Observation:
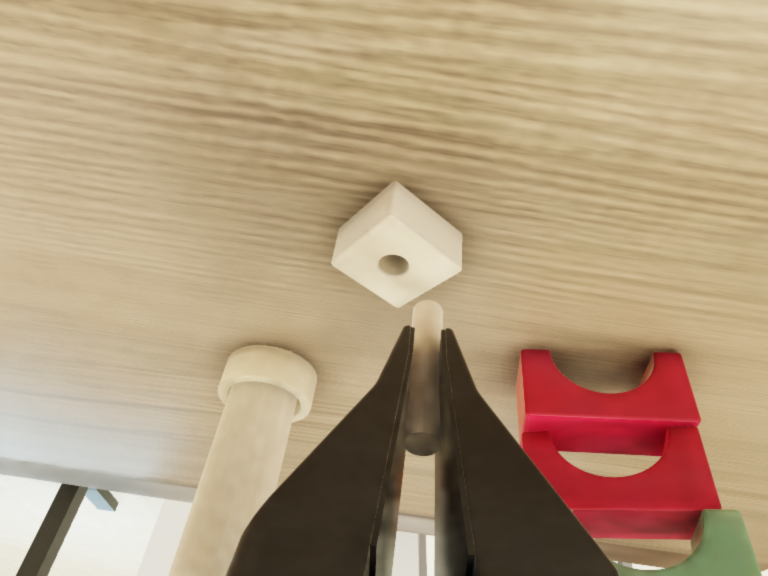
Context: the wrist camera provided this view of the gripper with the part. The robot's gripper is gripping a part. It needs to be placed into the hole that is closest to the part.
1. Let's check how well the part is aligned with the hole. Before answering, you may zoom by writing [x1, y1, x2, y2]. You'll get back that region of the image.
[270, 220, 510, 460]
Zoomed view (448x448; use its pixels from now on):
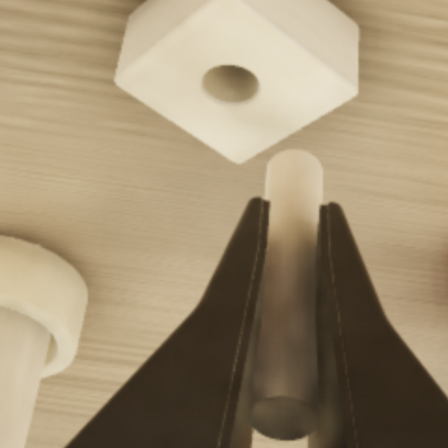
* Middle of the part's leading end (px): (294, 169)
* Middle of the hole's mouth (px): (230, 87)
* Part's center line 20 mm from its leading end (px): (290, 256)
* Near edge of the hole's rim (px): (231, 67)
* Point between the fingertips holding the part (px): (295, 235)
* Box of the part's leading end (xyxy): [267, 148, 322, 190]
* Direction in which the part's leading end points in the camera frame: [0.09, -0.61, 0.79]
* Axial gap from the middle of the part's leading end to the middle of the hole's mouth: 10 mm
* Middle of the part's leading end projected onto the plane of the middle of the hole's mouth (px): (297, 123)
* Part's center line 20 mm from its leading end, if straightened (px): (287, 273)

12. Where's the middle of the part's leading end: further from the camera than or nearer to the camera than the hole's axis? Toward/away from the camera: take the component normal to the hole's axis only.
Further

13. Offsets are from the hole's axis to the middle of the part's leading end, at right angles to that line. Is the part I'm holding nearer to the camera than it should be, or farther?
It's farther than it should be.

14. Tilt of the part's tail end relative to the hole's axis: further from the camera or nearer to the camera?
Nearer

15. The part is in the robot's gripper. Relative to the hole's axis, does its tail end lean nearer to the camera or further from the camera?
Nearer
